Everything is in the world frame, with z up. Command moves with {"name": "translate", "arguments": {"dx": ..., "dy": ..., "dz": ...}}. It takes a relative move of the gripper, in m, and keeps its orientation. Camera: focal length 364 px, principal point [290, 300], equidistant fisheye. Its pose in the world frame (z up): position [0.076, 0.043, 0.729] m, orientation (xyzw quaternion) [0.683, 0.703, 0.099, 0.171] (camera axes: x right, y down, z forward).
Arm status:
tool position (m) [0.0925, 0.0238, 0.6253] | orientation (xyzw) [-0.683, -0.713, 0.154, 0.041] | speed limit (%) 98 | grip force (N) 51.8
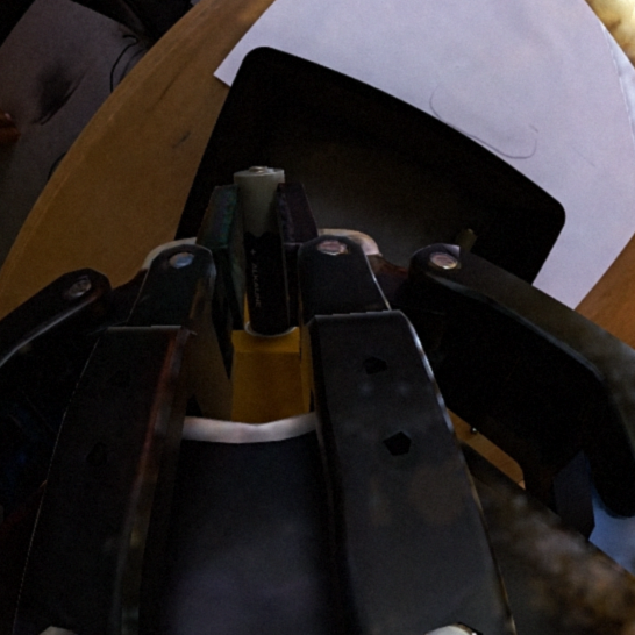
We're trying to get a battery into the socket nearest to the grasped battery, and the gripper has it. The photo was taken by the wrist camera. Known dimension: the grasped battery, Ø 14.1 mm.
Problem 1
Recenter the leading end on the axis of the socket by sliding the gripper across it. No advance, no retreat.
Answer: {"name": "translate", "arguments": {"dx": 0.0001, "dy": -0.0010, "dz": -0.0048}}
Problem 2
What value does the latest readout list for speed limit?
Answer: 98%
